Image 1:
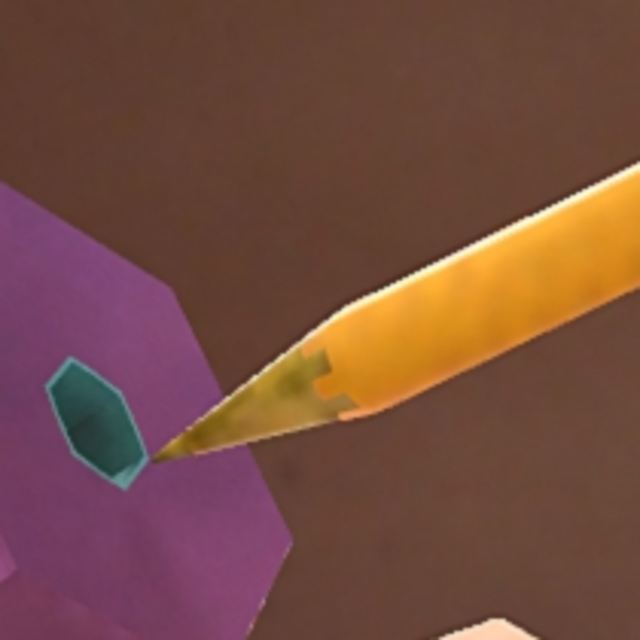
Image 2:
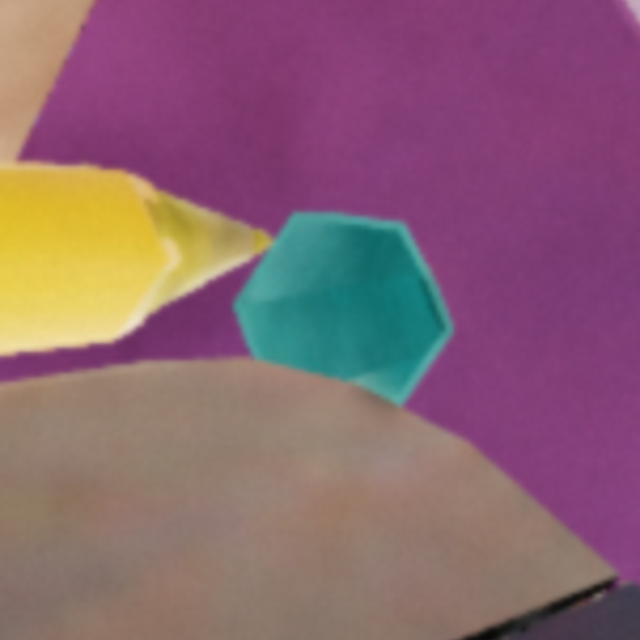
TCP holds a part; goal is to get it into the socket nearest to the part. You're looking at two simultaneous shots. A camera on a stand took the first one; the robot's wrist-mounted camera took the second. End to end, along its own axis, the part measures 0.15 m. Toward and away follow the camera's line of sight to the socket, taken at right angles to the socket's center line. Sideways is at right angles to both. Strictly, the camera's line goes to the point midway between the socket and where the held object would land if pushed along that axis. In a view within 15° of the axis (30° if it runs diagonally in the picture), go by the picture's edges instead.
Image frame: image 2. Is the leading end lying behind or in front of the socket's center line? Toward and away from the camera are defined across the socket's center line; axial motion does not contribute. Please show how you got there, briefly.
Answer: Image 2: leading end at (270, 240), socket at (340, 316)
Image 1: leading end at (152, 461), socket at (97, 423)
Let g be the gap along the axis, d the offset away from image 2's camera, and s the offset downward in image 2
s ≈ -4.4 mm
In image 2 it looks 2.4 mm out along the axis: 0.28 g + 0.96 d + 0.06 s = 2.4
In image 1 it looks 1.9 mm out along the axis: 0.87 g + 0.4 d + 0.29 s = 1.9
Solving: g = 2.7 mm, d = 2.0 mm
Answer: Behind
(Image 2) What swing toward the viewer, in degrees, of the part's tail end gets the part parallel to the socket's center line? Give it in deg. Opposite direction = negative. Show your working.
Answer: If it were straight, the part would be seen about 18° from end-on
It's seen about 26° from end-on
Its tail end leans 26 - 18 = 8° away from the viewer, so its leading end points toward the viewer
Answer: 8
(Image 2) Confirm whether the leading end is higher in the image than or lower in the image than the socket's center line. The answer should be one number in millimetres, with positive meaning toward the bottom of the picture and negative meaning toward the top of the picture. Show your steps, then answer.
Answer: Leading end at (270, 240), socket at (340, 316)
Gap along the axis ≈ 2.7 mm
Pushed straight in, it lands at (287, 238)
Its miss has a component of 85.7 px toward the top of the picture
Scale that way ≈ 19.61 px/mm
Offset = 85.7 / 19.61 = 4.4 mm
Answer: -4.4
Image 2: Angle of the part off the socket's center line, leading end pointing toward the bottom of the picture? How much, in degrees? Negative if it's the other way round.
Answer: 2
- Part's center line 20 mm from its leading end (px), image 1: (372, 354)
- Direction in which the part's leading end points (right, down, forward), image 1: [-0.85, 0.36, 0.39]
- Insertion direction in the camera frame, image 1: [-0.76, 0.42, 0.50]
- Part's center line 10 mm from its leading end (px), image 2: (174, 245)
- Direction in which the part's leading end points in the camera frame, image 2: [0.60, 0.01, 0.80]
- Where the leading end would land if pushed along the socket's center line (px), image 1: (126, 478)
